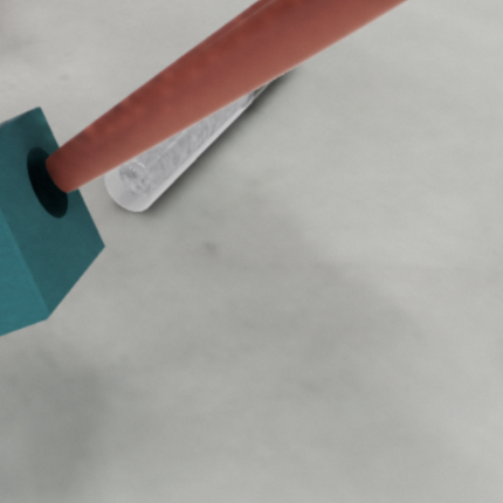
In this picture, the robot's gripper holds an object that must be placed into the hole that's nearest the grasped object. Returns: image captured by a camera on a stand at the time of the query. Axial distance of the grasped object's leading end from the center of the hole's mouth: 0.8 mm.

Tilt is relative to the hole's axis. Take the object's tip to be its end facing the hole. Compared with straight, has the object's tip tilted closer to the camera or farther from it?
Closer to the camera.
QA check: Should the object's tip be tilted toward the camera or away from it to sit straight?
The tip should be tilted 5° away from the camera.
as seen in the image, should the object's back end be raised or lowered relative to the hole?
it should be lowered.
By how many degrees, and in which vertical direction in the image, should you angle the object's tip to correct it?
10° up
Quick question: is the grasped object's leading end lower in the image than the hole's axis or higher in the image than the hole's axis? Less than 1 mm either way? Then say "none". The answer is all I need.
none
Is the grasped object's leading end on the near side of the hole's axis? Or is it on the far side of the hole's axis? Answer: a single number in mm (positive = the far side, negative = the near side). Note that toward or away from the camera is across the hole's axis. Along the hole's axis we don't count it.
0
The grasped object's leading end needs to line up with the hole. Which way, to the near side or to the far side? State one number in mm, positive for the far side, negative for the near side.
0
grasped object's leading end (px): (52, 178)
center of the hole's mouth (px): (47, 182)
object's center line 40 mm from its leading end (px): (278, 32)
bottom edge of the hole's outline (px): (62, 217)
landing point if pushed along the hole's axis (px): (48, 180)
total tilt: 11°
